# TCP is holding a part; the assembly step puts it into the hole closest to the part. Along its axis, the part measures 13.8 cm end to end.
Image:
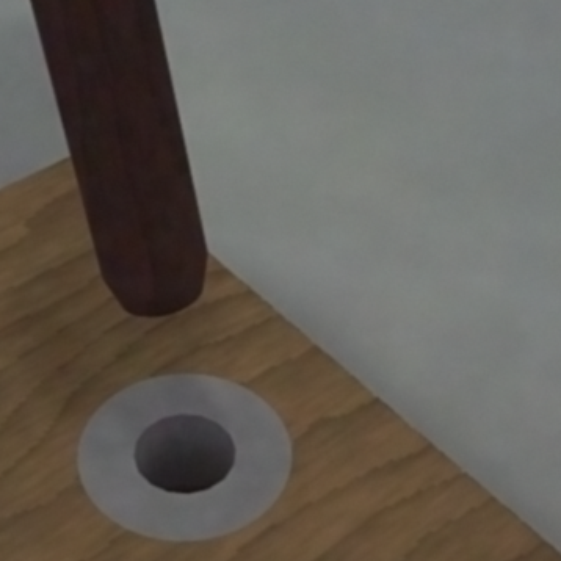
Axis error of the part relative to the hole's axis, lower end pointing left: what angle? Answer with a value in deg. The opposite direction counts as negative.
-10

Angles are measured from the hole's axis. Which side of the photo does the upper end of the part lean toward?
The left.

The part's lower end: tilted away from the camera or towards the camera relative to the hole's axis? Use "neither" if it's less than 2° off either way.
Towards

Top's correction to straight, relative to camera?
12° toward the camera.

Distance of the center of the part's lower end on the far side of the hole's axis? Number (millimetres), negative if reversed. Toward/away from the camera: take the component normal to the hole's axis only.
2.0

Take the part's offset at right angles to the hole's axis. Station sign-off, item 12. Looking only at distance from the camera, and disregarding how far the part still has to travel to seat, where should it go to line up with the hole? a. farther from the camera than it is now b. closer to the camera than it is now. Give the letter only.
b

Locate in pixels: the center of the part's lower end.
(162,294)

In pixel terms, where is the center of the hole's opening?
(184,452)

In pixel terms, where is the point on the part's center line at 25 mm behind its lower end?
(110,73)

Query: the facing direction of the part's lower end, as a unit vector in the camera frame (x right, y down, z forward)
[0.16, 0.84, 0.52]

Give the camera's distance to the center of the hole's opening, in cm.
16.2 cm

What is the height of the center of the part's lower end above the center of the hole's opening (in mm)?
22.9 mm

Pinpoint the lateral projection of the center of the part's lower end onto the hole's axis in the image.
(182,308)

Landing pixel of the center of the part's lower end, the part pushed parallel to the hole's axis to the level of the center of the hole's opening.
(166,439)

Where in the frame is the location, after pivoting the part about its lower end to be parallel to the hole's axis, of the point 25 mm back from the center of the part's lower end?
(156,96)

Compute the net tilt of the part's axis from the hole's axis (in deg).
15°
